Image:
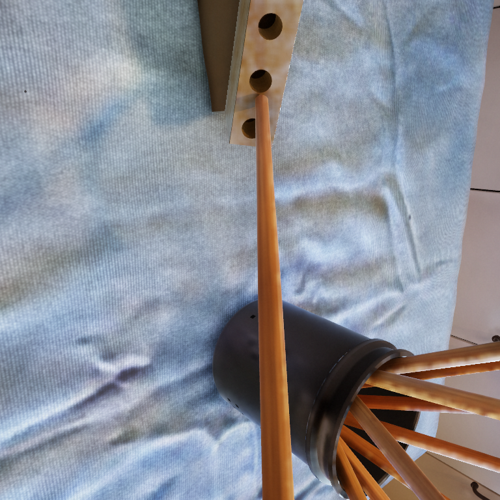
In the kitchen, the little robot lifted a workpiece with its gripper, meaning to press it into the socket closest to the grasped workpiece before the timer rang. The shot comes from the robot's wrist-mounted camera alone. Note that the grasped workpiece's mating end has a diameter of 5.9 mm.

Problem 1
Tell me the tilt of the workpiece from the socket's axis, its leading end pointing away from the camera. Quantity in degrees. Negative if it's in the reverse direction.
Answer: -13
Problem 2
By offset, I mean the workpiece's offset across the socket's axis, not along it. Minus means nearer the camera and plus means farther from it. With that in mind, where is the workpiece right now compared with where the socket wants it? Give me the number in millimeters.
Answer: +7 mm
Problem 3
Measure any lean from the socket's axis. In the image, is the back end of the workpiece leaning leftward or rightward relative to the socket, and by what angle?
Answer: Leftward, 9°
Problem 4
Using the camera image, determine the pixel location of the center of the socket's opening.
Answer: (260, 81)
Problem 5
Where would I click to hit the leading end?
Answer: (261, 98)
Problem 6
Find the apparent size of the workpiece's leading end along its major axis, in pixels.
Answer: 13 px
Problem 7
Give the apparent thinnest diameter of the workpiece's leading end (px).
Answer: 11 px
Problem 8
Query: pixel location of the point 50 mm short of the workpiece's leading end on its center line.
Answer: (265, 182)
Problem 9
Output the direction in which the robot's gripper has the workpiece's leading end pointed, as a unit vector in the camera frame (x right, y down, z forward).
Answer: [-0.01, -0.82, 0.58]
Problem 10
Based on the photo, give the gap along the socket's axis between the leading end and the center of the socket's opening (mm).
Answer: 1 mm
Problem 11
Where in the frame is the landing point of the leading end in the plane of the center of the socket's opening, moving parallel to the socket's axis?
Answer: (261, 98)
